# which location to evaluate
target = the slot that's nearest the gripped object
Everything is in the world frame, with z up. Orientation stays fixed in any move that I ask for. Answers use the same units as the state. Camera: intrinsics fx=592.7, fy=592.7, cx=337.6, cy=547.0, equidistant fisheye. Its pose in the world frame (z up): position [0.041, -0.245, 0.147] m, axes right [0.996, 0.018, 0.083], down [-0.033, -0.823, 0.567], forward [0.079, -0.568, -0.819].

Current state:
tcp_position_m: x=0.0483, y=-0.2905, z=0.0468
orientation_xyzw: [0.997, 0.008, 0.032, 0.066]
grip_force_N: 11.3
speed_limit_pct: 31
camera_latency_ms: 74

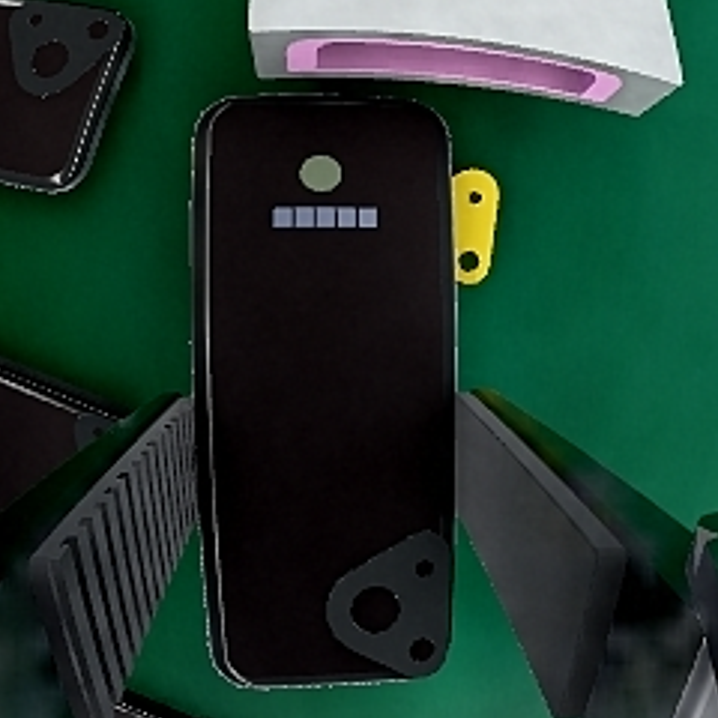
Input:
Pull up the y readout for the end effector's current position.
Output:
-0.2905 m
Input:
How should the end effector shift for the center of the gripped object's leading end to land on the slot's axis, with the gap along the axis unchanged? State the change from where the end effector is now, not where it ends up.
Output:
x=0.0226, y=0.0052, z=0.0149
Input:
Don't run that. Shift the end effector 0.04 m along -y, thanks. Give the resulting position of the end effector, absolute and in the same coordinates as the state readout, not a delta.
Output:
x=0.0483, y=-0.3305, z=0.0468
